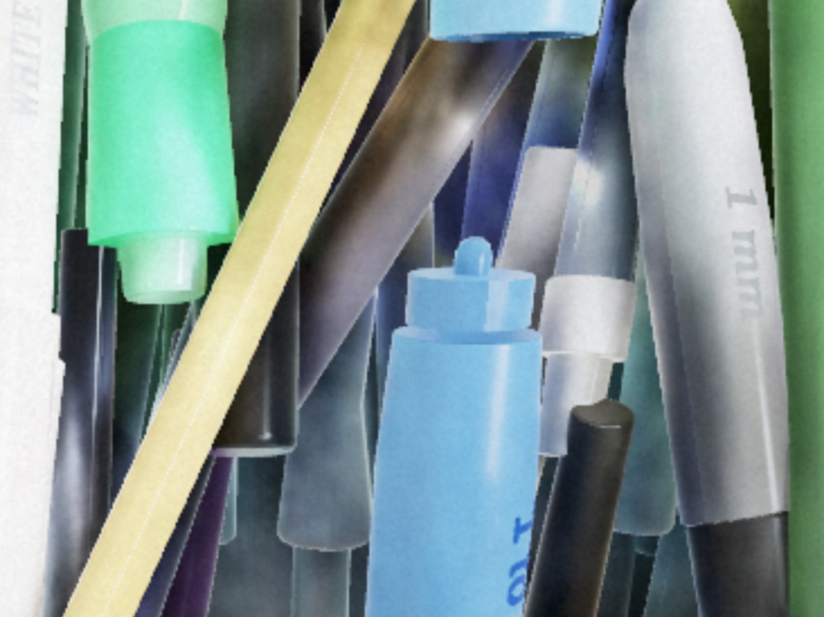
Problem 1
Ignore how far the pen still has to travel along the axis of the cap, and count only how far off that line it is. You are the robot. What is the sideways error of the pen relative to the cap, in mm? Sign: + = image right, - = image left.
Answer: -2.1 mm
